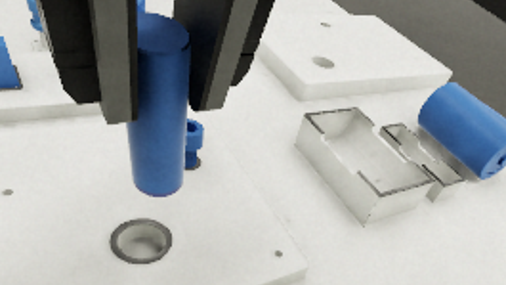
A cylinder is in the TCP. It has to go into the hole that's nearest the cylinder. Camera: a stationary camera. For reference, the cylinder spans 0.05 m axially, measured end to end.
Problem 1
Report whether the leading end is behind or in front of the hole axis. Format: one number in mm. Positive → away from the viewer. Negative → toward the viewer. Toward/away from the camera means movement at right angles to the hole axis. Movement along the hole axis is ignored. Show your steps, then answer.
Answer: Leading end at (158, 179), hole at (142, 240)
Gap along the axis ≈ 25.5 mm
Pushed straight in, it lands at (159, 229)
Its miss has a component of 9.9 px away from the viewer
Scale that way ≈ 2.05 px/mm
Offset = 9.9 / 2.05 = 4.8 mm
Answer: 4.8
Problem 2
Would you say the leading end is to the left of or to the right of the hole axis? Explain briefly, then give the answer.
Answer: Leading end at (158, 179), hole at (142, 240)
Gap along the axis ≈ 25.5 mm
Pushed straight in, it lands at (159, 229)
Its miss has a component of 17.8 px to the right
Scale that way ≈ 2.84 px/mm
Offset = 17.8 / 2.84 = 6.3 mm
Answer: right
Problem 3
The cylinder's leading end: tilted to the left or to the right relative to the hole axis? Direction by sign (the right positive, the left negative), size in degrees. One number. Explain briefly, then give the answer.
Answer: Leading end at (158, 179)
50 mm back along its center line: (156, 33)
If it were straight, that would be at (155, 17)
The difference has a component of 0.1 px to the right
At about 4.65 px/mm, that's 0.1 / 4.65 = 0.0 mm
Its top leans asin(0.0 / 50) = 0° that way
Answer: 0
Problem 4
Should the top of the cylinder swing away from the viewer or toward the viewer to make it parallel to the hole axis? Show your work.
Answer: Leading end at (158, 179)
50 mm back along its center line: (156, 33)
If it were straight, that would be at (155, 17)
The difference has a component of 13.4 px toward the viewer
At about 1.91 px/mm, that's 13.4 / 1.91 = 7.0 mm
Its top leans asin(7.0 / 50) = 8° that way, so its leading end points away from the viewer
Answer: away
